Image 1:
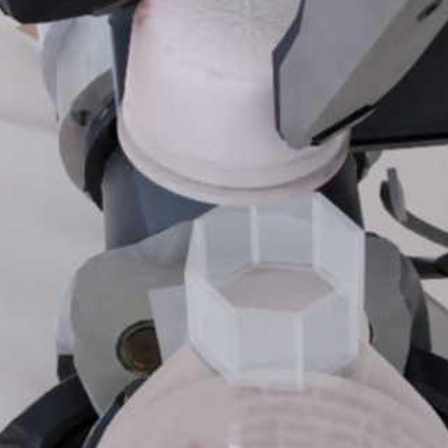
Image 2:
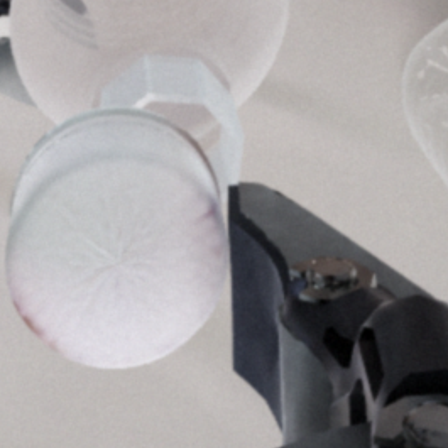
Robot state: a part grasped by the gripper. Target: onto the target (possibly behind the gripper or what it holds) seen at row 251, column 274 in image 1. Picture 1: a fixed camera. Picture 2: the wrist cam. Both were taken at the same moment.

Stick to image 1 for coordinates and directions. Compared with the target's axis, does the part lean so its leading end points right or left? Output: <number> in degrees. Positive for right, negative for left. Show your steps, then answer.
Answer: Leading end at [233, 130]
10 mm back along its center line: [238, 75]
If it were straight, that would be at [231, 79]
The difference has a component of 7.3 px right
At about 7.1 px/mm, that's 7.3 / 7.1 = 1.0 mm
Its back end leans asin(1.0 / 10) = 6° that way, so its leading end points left
Answer: -6
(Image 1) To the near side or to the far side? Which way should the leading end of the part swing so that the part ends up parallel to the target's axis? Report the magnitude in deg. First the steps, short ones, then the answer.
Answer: If it were straight, the part would be seen about 46° from end-on
It's seen about 52° from end-on
Its back end leans 52 - 46 = 6° to the far side, so its leading end points to the near side
Answer: 6° to the far side
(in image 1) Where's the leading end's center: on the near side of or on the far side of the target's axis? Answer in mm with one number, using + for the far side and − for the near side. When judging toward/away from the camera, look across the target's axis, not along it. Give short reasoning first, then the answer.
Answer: Image 1: leading end at [233, 130], target at [274, 251]
Image 2: leading end at [116, 208], target at [170, 162]
Let g be the gap along the axis, d the offset away from image 1's camera, and s the offset to the right in image 1
s ≈ -5.4 mm
In image 1 it looks 17.5 mm out along the axis: 0.68 g + 0.73 d + 0.01 s = 17.5
In image 2 it looks 5.7 mm out along the axis: 0.49 g - 0.66 d - 0.56 s = 5.7
Solving: g = 16.8 mm, d = 8.4 mm
Answer: 8.4
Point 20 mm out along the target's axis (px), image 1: [272, 154]
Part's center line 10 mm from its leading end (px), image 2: [116, 237]
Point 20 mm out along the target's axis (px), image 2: [178, 228]
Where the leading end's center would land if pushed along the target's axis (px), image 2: [115, 155]
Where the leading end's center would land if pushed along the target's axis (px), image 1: [236, 211]
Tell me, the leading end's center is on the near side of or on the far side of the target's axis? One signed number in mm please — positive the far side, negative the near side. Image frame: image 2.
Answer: -2.4
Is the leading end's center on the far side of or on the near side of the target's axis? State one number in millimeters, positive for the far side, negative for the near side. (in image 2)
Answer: -2.4
